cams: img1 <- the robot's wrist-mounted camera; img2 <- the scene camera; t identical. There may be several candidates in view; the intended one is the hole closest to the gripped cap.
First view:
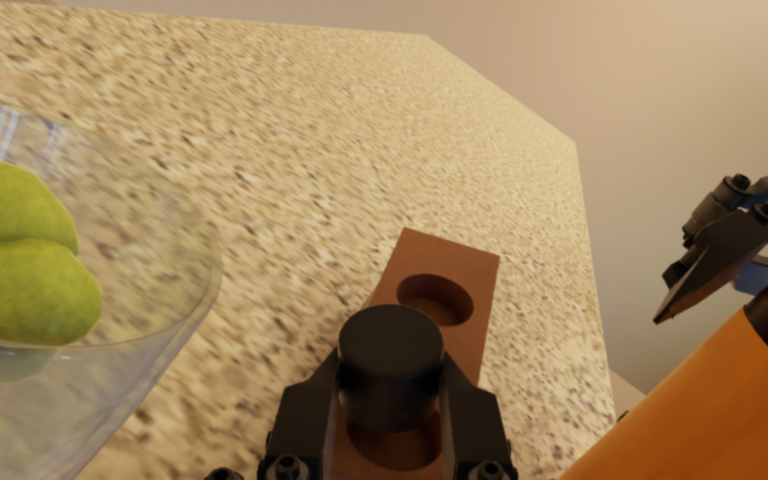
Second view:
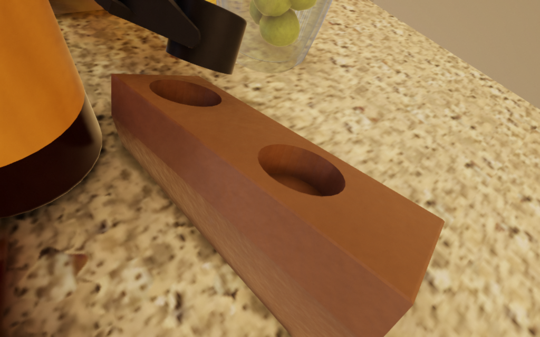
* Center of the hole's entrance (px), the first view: (396, 426)
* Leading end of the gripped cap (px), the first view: (388, 392)
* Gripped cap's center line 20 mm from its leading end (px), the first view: (390, 346)
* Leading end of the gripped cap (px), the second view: (200, 62)
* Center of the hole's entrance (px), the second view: (187, 92)
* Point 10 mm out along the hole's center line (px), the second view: (190, 71)
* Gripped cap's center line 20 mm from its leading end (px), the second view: (211, 17)
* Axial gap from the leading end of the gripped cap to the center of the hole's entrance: 14 mm
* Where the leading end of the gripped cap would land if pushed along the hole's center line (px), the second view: (195, 91)
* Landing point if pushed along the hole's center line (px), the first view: (380, 421)
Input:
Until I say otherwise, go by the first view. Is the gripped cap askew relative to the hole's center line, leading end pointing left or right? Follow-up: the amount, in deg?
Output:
Right, 9°
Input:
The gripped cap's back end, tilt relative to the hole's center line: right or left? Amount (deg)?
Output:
Left, 9°
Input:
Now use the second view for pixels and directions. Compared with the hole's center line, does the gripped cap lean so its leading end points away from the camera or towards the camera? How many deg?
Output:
Towards, 7°
